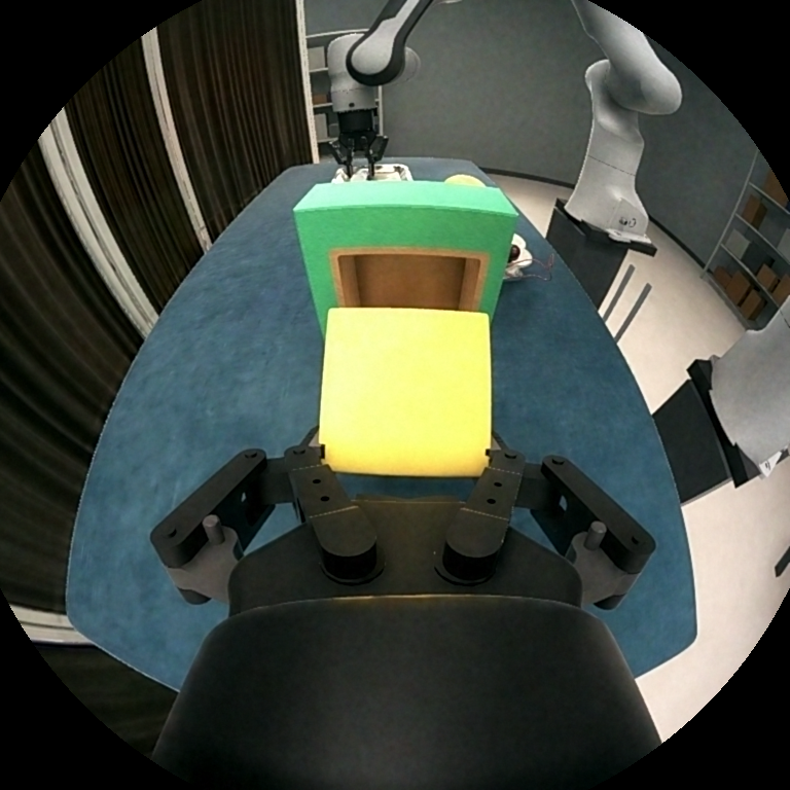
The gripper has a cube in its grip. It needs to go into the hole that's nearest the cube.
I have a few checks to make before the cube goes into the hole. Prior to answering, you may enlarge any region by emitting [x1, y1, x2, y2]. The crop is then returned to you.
[250, 190, 610, 550]
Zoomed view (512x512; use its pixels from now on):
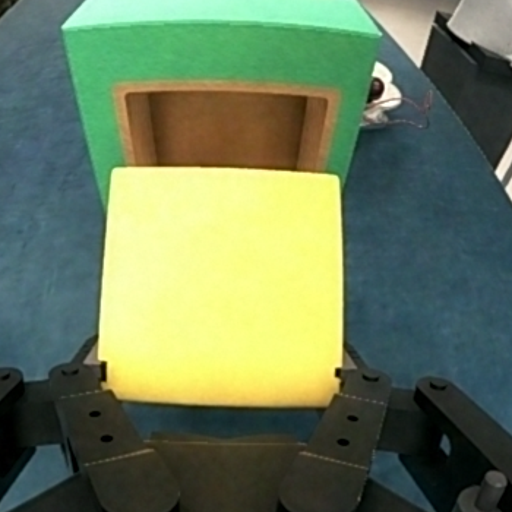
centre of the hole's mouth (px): (224, 170)
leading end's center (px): (222, 207)
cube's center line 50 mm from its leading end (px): (219, 341)
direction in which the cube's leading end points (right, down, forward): [0.03, -0.99, 0.16]
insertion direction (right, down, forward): [0.06, -0.83, 0.56]
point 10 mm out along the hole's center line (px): (224, 187)
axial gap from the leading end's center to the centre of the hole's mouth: 16 mm
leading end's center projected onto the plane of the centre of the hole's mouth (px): (224, 179)
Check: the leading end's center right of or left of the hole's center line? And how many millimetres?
0 mm
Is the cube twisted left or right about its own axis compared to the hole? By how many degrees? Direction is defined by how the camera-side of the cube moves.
right, 1.5 degrees
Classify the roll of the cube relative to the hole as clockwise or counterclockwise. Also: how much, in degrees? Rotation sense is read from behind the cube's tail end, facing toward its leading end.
clockwise, 1.5 degrees
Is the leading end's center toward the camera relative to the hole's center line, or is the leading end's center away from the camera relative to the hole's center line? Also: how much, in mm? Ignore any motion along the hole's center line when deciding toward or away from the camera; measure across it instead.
away, 5 mm
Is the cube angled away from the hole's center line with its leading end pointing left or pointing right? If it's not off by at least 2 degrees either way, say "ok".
ok
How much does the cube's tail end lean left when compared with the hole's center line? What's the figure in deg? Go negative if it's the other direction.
-1.1
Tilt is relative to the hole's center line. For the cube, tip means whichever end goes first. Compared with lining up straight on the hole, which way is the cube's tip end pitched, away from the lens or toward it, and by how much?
Toward the lens, 24.9°
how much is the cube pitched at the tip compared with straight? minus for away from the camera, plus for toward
+24.9°
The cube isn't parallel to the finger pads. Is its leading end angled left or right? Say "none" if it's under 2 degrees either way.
none
